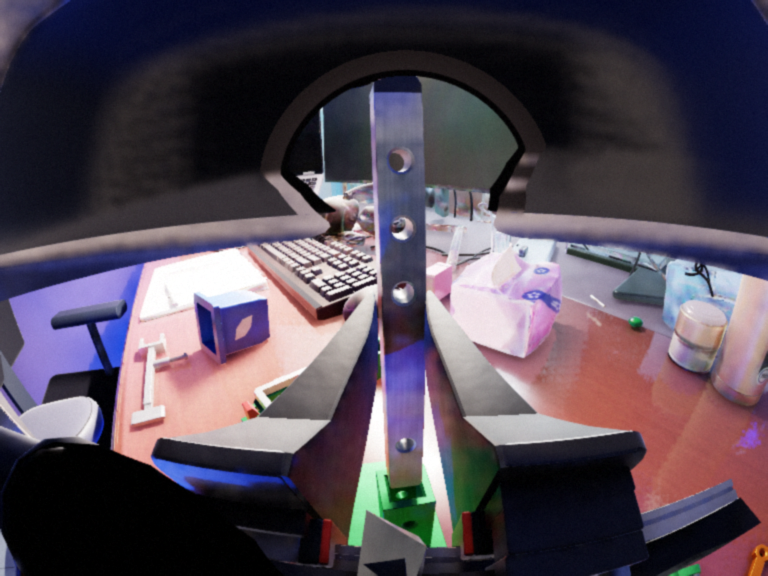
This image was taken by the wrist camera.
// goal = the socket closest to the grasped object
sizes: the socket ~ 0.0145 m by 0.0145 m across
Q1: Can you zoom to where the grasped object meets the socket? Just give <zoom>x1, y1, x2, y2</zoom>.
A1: <zoom>310, 340, 480, 510</zoom>
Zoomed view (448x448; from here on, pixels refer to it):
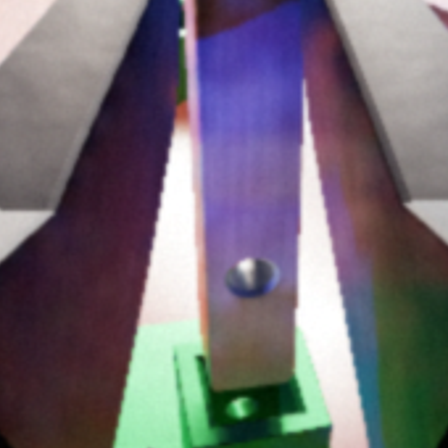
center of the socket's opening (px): [249, 384]
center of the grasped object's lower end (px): [245, 362]
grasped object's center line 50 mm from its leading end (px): [243, 126]
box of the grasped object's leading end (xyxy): [203, 331, 290, 394]
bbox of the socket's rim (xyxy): [198, 344, 303, 426]
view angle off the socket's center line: 35.8°
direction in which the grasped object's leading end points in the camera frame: [0.04, 0.95, 0.30]
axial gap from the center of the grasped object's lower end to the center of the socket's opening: 7.0 mm
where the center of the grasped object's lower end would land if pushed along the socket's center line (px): [245, 385]
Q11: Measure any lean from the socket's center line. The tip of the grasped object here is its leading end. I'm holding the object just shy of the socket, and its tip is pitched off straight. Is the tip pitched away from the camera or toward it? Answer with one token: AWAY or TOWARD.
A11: TOWARD
